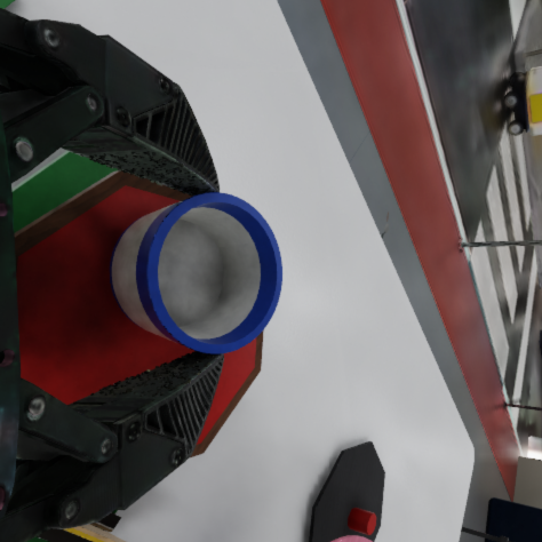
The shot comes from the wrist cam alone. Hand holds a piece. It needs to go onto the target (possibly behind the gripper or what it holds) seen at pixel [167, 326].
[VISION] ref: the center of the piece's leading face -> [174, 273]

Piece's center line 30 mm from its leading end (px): [213, 273]
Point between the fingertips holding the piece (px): [221, 273]
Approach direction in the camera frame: [-0.87, -0.02, 0.49]
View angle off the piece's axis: 32 degrees
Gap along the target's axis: 4 mm
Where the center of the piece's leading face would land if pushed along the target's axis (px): [168, 273]
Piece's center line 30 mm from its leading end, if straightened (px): [218, 273]

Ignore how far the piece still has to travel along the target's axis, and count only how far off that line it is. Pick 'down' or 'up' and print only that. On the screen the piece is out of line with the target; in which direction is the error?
up

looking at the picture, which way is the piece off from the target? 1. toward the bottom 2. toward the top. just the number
2

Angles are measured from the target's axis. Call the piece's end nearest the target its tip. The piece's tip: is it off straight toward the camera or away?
Away, by 4°.

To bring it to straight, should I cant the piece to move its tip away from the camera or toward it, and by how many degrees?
Tip toward the camera, 4°
